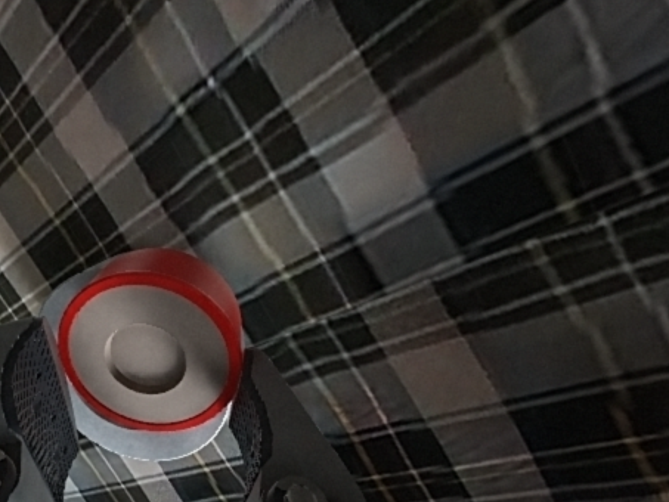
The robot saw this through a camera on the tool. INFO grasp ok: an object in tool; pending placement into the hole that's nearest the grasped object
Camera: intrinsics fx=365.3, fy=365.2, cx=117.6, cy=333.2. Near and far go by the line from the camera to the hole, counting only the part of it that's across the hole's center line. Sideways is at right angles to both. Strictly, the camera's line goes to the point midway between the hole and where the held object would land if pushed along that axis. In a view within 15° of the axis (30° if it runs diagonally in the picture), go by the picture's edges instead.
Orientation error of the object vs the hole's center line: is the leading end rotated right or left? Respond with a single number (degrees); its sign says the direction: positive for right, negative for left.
-10
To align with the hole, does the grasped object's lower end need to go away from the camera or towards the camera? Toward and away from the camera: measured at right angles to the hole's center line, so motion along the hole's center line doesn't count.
Away
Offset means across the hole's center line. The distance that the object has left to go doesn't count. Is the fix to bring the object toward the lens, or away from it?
Away from the lens, 31.6 mm.
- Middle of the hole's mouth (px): (121, 374)
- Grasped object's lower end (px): (160, 322)
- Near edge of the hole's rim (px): (159, 331)
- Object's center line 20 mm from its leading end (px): (147, 353)
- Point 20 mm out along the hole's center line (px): (97, 401)
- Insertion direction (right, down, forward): [0.42, -0.39, 0.82]
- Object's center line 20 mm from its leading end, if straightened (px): (137, 347)
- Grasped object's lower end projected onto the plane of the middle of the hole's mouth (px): (164, 317)
